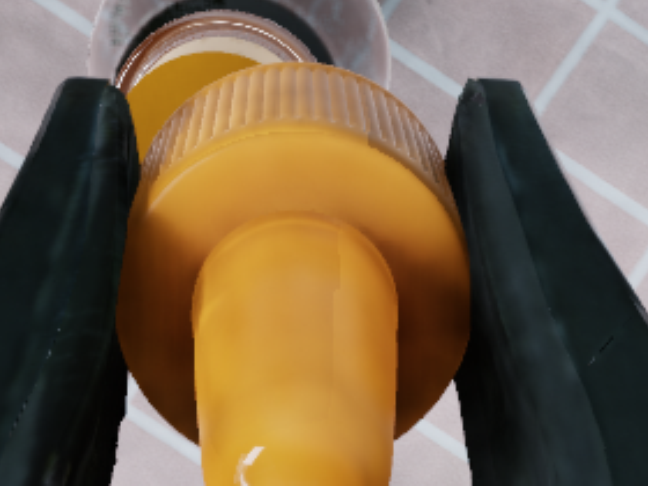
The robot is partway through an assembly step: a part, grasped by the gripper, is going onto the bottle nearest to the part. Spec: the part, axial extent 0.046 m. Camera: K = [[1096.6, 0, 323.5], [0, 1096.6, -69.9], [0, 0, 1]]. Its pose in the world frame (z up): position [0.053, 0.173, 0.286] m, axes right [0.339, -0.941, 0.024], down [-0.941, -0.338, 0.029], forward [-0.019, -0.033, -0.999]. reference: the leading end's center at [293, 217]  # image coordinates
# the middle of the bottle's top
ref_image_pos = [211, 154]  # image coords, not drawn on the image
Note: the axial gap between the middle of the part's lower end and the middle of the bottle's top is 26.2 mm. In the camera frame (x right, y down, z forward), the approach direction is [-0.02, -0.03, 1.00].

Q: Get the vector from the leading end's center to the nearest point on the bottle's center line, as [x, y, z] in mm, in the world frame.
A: [-3.3, 9.6, 0.0]
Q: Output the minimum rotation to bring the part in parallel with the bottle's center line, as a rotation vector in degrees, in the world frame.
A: [-2, 4, 0]
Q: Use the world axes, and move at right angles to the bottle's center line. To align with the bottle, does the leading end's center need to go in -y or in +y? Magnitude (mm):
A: +y, 10 mm
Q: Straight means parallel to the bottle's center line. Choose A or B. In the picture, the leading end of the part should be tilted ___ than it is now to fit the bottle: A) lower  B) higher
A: A
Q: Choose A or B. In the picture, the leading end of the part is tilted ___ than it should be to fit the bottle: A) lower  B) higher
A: B
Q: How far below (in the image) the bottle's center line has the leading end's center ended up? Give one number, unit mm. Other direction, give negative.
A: 0
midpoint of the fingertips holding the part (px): [293, 140]
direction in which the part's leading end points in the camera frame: [-0.03, -0.11, 0.99]
